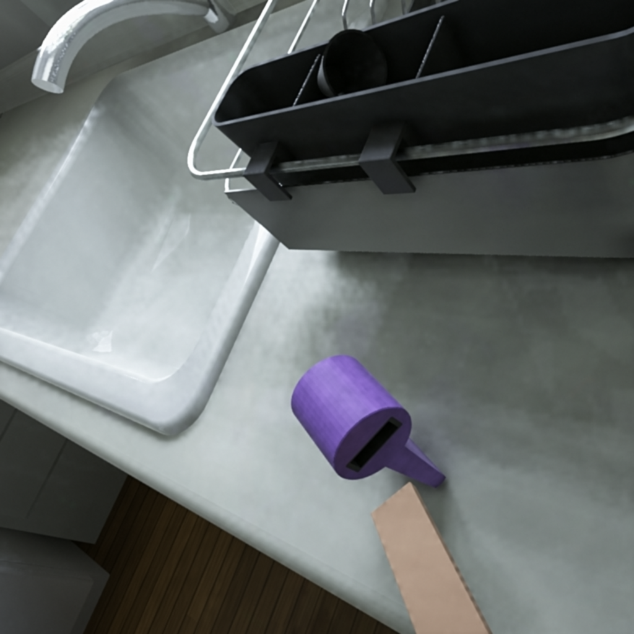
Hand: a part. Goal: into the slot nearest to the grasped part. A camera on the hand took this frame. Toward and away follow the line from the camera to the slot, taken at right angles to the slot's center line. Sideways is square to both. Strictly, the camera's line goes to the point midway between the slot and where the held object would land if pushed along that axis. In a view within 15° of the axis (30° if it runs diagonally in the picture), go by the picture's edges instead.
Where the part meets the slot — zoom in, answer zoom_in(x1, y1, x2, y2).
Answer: zoom_in(260, 334, 560, 634)
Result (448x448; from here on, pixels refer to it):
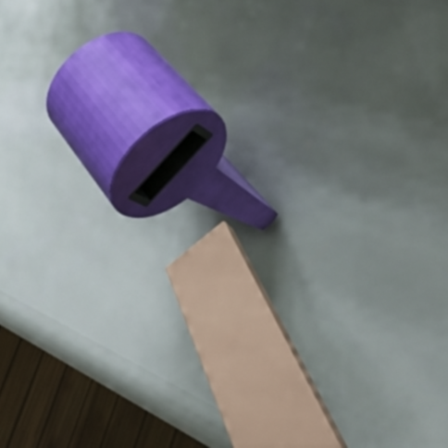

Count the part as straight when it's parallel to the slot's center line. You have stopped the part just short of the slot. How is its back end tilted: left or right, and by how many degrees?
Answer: Left, 9.8°

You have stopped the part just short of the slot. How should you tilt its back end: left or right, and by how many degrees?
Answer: Right, 9.8°

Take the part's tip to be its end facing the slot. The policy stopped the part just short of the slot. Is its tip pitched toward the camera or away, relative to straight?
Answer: Its tip is pitched away from the camera.

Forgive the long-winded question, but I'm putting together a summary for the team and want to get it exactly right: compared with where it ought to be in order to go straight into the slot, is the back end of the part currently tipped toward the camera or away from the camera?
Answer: Toward

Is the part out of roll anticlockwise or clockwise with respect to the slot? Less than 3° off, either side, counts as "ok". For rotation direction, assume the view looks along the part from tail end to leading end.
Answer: clockwise
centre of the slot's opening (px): [171, 165]
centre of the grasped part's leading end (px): [199, 249]
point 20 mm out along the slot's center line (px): [208, 210]
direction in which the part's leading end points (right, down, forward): [-0.17, -0.36, 0.92]
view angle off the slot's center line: 57.8°
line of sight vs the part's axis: 43.4°
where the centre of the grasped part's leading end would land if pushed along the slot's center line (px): [143, 179]
